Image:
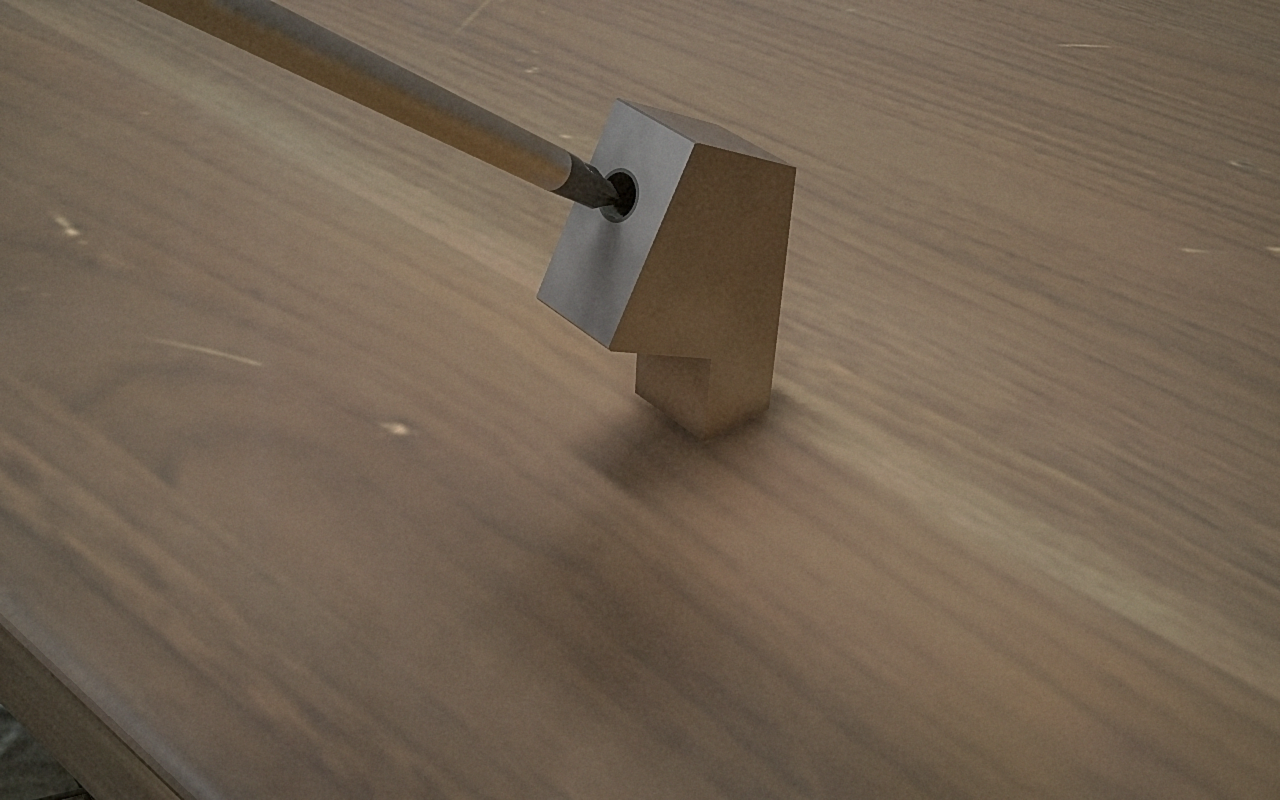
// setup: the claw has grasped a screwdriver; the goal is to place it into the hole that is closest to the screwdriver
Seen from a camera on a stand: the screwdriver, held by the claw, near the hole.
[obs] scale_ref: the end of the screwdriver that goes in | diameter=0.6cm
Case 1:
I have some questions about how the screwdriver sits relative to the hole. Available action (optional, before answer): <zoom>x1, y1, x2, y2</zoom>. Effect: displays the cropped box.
<zoom>510, 90, 700, 280</zoom>
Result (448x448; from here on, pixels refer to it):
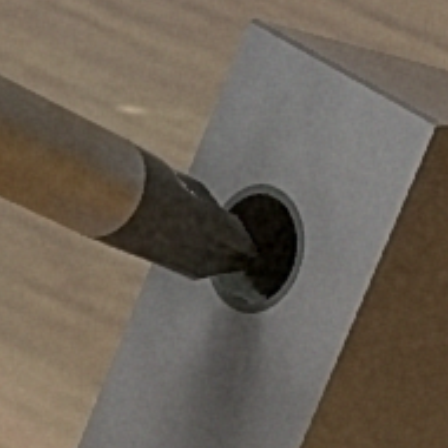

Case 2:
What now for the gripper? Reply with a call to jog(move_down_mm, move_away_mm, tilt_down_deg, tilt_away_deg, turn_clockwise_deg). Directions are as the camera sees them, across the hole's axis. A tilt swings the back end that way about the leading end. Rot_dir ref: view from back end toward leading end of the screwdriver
jog(-0.5, -0.4, 9, 3, 0)

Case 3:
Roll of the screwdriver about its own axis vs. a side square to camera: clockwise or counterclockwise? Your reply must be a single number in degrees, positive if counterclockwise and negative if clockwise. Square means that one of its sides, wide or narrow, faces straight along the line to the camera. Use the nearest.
-14.5
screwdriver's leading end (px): [246, 255]
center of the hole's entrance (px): [254, 249]
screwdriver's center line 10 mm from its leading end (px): [145, 207]
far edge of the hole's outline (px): [214, 241]
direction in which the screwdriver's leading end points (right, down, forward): [0.57, 0.17, 0.80]
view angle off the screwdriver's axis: 40.4°

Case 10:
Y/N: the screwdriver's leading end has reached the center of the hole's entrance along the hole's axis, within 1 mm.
yes
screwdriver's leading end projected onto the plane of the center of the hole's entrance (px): [248, 256]
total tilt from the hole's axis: 9.8°
